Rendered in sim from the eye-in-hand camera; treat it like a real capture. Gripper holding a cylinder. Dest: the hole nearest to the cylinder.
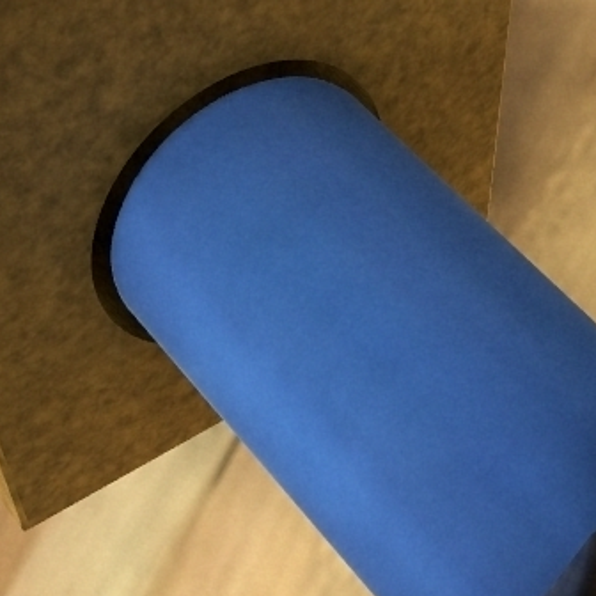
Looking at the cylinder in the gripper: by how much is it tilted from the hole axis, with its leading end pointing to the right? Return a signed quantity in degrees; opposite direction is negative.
1
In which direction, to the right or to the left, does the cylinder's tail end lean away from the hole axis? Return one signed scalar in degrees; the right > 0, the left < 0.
-1
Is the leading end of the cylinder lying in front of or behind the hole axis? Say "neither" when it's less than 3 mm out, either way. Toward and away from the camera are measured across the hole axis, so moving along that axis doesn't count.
In front
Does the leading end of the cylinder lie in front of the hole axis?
Yes
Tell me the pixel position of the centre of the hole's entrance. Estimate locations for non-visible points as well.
(246, 210)
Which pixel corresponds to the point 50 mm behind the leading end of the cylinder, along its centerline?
(502, 474)
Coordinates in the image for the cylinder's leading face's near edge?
(169, 128)
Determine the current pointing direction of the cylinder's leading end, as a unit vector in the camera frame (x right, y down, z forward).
[-0.65, -0.65, 0.39]
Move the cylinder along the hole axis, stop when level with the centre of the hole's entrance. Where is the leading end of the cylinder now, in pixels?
(235, 195)
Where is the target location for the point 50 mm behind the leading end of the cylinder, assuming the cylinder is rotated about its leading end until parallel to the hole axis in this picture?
(506, 469)
